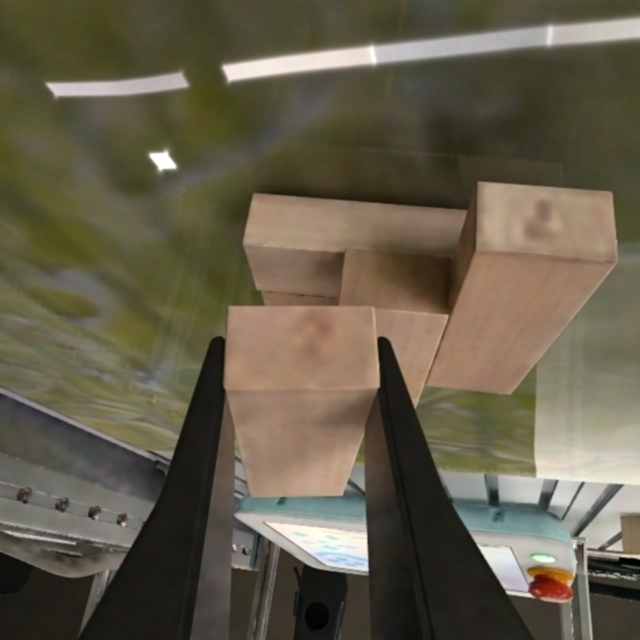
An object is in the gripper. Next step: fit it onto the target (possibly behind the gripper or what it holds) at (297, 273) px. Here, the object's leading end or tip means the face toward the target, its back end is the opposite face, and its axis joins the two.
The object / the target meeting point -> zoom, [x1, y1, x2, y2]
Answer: [130, 150, 490, 510]
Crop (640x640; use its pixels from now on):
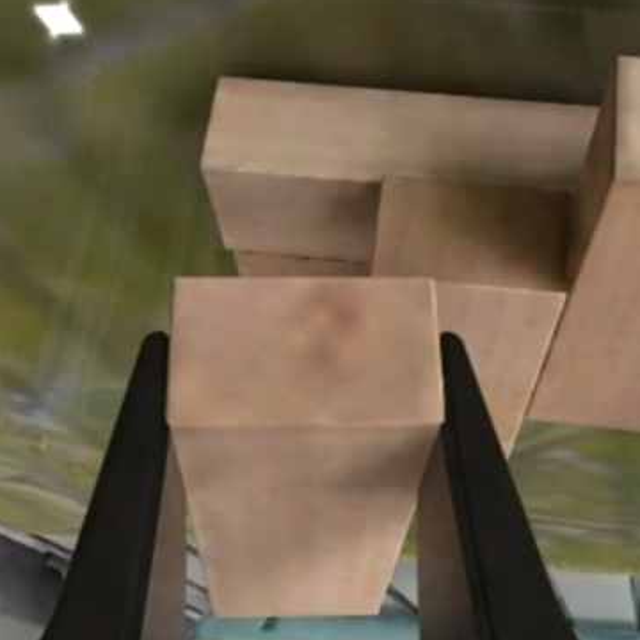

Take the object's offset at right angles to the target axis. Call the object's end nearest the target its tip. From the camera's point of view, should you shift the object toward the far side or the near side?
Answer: The far side

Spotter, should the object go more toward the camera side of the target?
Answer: No

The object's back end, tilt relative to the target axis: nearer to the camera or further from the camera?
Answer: Nearer

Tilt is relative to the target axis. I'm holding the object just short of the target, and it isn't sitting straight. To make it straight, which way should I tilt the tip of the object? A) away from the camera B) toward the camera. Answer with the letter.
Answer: B

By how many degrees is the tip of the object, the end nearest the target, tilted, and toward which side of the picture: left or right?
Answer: 8° to the left

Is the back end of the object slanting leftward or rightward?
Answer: It slants rightward.

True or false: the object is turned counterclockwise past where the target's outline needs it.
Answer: False

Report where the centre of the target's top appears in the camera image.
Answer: (297, 218)

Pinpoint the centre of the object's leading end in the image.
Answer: (298, 427)

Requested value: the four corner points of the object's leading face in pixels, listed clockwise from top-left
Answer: (172, 275), (434, 275), (373, 517), (216, 519)

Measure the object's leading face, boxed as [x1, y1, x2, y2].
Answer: [172, 275, 434, 519]

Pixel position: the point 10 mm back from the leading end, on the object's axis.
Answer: (299, 506)

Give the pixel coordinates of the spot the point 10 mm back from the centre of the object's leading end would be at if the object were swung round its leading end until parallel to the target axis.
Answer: (286, 507)

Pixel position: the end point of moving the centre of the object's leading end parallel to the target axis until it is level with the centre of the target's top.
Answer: (333, 197)

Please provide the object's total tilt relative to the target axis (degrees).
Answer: 10
